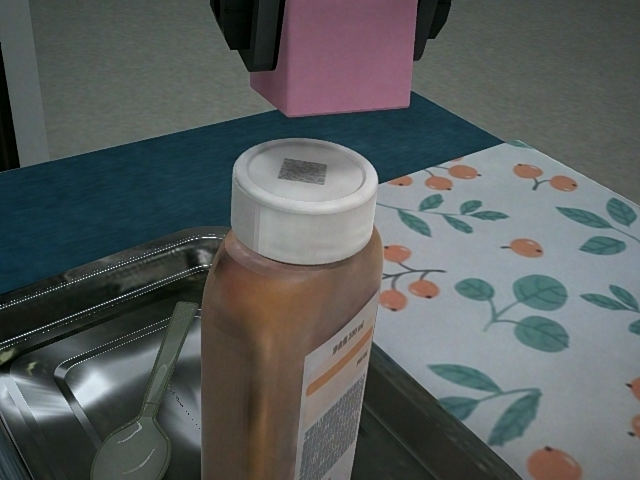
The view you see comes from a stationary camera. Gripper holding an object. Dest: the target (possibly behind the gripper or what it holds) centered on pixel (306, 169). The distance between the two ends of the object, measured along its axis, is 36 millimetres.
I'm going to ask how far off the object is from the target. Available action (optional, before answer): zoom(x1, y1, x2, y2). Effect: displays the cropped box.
zoom(110, 0, 410, 300)
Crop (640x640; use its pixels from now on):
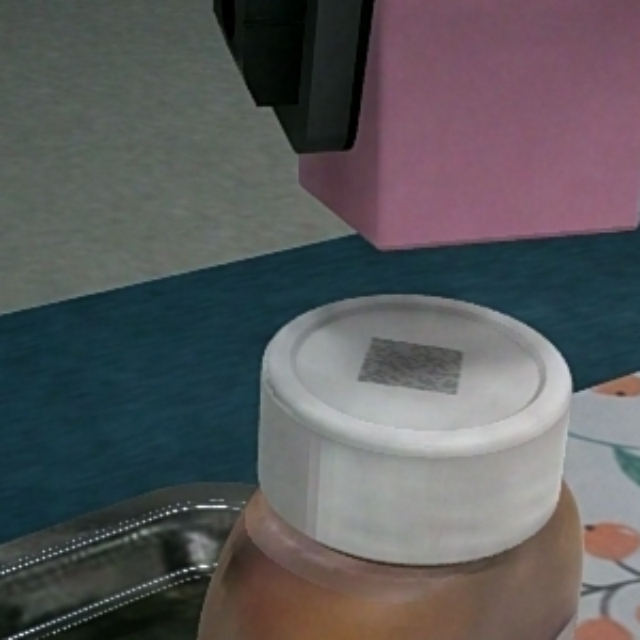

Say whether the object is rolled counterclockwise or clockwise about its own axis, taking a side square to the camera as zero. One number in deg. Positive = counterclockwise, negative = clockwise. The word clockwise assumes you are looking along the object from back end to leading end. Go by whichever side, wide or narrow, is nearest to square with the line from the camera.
22.5

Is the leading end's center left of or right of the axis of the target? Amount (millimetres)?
right, 4.3 mm

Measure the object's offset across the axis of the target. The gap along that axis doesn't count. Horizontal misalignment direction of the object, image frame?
right

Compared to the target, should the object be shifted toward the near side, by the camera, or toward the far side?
Toward the near side, 9.0 mm.

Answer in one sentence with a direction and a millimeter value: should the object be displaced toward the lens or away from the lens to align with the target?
It should be displaced 9.0 mm toward the lens.

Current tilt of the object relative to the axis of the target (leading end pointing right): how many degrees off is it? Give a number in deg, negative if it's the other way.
3.4

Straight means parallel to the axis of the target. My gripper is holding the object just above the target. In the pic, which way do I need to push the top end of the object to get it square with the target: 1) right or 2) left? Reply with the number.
1

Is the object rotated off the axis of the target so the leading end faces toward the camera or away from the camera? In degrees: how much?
toward, 9.5 deg
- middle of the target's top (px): (418,362)
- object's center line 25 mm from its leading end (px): (472,7)
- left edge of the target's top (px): (262,348)
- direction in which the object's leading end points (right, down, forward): [-0.03, 0.91, 0.42]
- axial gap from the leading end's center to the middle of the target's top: 18.2 mm
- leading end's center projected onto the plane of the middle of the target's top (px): (453,332)
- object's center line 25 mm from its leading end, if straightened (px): (483,15)
